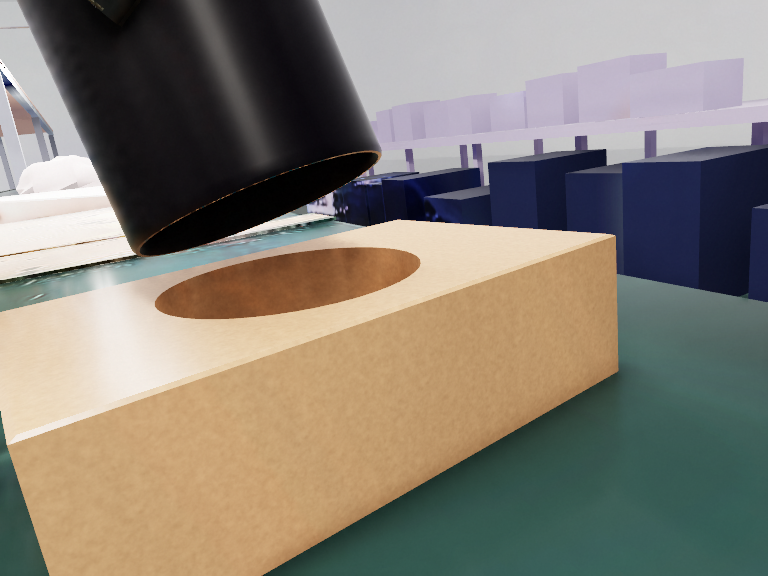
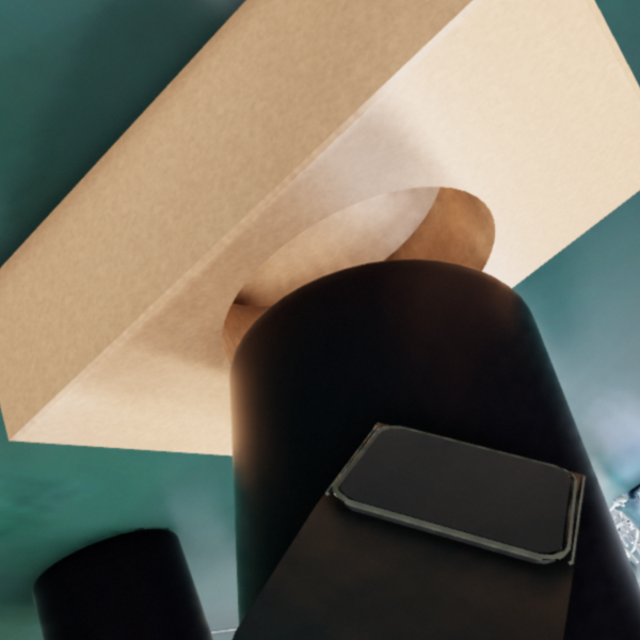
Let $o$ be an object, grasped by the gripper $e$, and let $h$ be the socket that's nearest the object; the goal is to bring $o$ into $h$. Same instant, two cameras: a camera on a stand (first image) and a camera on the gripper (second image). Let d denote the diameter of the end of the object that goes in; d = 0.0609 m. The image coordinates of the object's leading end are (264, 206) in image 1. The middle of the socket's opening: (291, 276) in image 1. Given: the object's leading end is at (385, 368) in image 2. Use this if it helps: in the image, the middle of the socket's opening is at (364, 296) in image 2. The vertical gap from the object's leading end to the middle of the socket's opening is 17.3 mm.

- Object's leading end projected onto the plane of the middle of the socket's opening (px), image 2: (348, 301)
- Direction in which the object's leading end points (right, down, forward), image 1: [0.40, 0.92, 0.06]
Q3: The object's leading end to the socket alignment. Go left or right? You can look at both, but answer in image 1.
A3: Right
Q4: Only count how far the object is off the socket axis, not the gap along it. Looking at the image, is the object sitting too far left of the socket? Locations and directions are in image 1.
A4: Yes
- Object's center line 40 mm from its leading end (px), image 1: (193, 45)
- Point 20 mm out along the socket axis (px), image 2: (407, 373)
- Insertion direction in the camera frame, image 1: [0.12, 0.96, 0.26]
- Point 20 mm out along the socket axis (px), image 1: (277, 193)
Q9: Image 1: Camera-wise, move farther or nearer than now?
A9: Nearer
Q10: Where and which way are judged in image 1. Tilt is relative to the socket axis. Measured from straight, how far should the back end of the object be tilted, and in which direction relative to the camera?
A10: 13.7°, toward the camera
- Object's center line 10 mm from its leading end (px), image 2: (393, 409)
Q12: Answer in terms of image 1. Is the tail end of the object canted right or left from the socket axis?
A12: Left
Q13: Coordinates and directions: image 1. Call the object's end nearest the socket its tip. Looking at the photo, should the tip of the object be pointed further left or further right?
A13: It should be pointed further left.
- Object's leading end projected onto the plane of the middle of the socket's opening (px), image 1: (276, 277)
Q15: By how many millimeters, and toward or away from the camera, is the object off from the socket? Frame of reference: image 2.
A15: 1.5 mm toward the camera.
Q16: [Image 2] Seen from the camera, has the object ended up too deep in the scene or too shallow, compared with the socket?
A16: Too shallow
